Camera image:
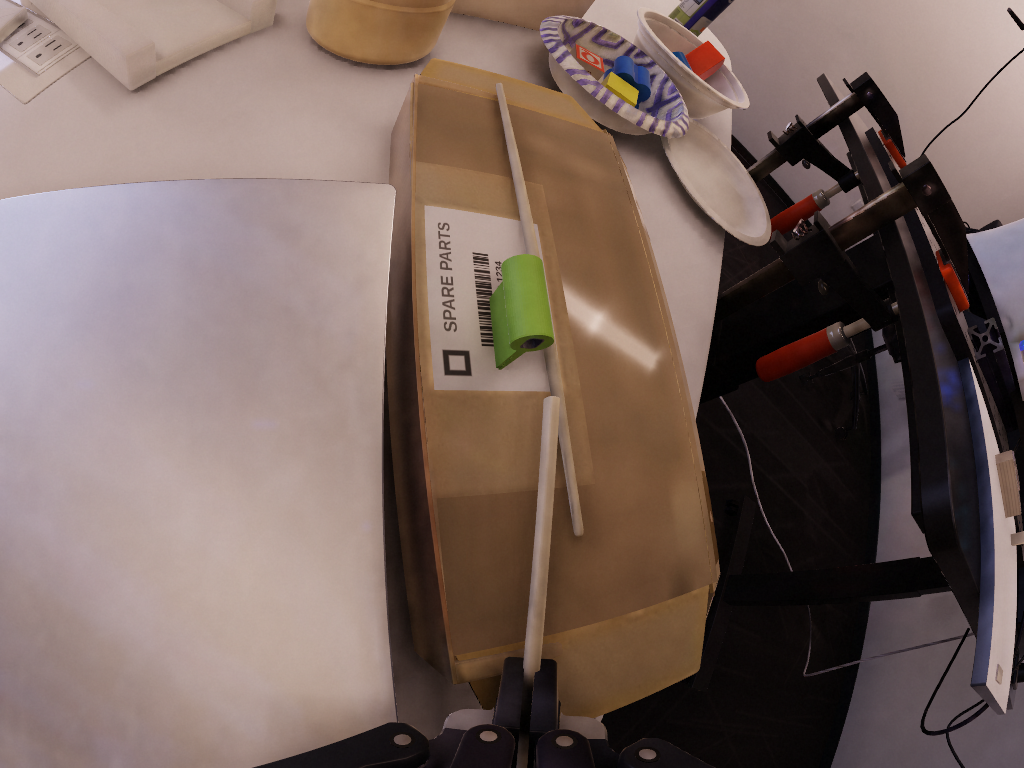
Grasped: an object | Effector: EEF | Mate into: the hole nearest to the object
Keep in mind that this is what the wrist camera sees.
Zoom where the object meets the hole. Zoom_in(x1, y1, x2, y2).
zoom_in(480, 320, 650, 490)
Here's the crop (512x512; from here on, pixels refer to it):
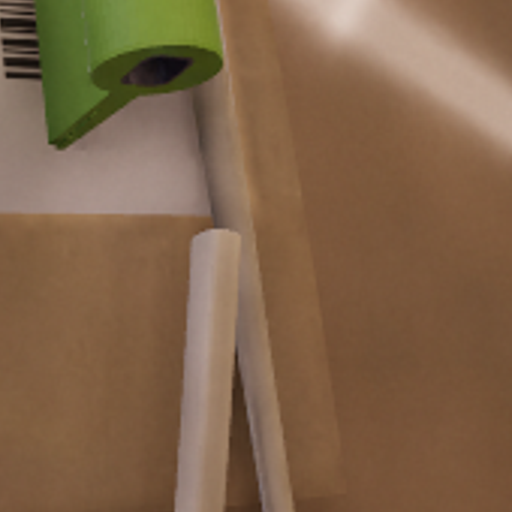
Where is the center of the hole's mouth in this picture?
x=157, y=71
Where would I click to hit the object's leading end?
x=216, y=234
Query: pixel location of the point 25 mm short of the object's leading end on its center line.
x=201, y=486
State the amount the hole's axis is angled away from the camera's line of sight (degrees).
69 deg
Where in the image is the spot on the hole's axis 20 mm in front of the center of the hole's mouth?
x=181, y=262
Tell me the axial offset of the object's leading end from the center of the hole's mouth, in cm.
1.70 cm
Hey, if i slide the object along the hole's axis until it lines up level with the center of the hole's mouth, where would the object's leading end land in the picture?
x=195, y=76
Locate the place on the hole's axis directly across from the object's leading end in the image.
x=177, y=232
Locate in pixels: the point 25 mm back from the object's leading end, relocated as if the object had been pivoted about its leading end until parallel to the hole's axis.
x=247, y=484
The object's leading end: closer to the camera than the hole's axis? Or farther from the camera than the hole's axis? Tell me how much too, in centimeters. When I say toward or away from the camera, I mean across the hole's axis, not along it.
farther, 0.29 cm
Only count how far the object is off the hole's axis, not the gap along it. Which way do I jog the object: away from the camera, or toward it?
toward
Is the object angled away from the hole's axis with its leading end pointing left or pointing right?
right
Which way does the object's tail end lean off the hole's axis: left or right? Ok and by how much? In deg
left, 10 deg
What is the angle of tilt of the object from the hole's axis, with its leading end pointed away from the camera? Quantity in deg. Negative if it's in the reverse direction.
-1
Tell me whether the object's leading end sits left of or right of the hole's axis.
right
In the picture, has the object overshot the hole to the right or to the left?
It has overshot to the right.
